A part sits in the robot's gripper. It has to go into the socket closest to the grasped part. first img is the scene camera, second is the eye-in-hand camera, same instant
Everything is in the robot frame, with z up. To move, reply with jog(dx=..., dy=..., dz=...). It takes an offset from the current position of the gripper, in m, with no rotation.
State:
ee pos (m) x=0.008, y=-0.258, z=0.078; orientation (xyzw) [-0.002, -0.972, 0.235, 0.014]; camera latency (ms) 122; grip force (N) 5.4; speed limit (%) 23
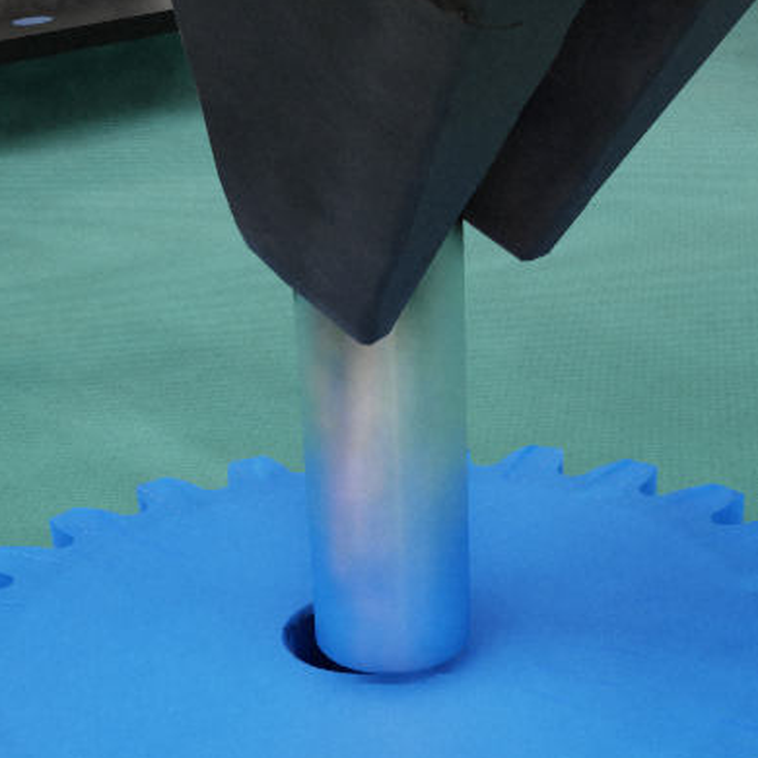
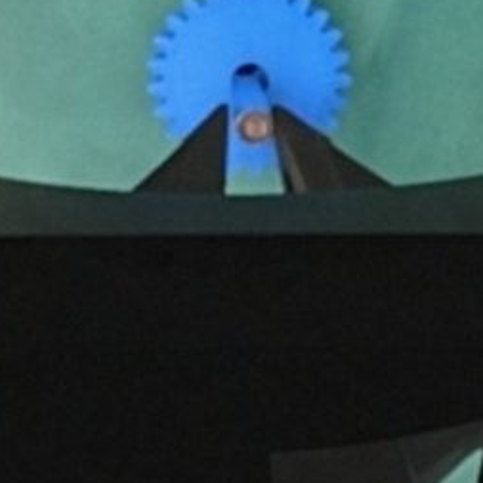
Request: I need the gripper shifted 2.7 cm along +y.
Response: jog(dx=0.000, dy=0.027, dz=0.000)
